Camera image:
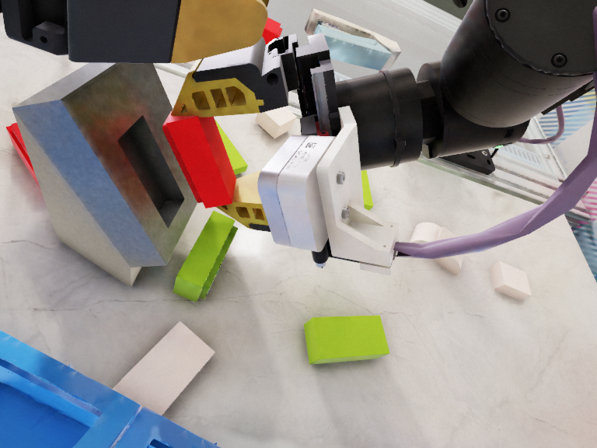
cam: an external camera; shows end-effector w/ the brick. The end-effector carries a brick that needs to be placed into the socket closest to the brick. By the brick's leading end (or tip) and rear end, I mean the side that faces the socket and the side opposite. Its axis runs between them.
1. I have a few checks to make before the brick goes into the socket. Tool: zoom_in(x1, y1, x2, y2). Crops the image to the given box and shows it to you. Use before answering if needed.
zoom_in(60, 70, 290, 300)
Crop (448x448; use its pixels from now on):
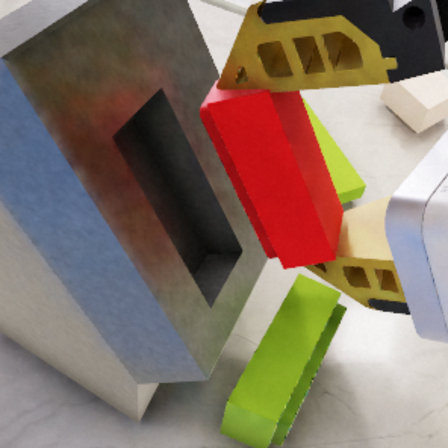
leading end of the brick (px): (244, 173)
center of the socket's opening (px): (187, 202)
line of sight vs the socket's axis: 58°
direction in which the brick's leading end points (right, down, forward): [-0.98, 0.17, 0.09]
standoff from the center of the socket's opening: 12.0 mm
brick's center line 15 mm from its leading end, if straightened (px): (284, 168)
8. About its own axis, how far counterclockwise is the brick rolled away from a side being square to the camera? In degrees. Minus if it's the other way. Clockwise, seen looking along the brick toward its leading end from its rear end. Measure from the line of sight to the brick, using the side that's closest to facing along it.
26
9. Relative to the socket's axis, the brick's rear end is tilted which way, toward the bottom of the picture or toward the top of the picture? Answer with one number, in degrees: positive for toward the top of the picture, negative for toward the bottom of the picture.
4
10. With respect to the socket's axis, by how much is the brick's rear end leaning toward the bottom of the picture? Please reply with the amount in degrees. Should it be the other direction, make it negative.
-4
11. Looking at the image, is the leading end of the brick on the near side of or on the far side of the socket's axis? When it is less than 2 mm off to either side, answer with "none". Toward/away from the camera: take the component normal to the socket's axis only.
far side
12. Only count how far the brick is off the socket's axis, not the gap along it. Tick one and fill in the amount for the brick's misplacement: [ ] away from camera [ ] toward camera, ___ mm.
Away from camera, 18.3 mm
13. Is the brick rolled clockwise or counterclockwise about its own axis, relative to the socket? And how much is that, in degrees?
0°
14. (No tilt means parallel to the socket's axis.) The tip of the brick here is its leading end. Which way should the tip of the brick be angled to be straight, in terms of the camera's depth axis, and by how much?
Away from the camera, 7°
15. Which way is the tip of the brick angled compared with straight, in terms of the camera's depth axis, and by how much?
Toward the camera, 7°
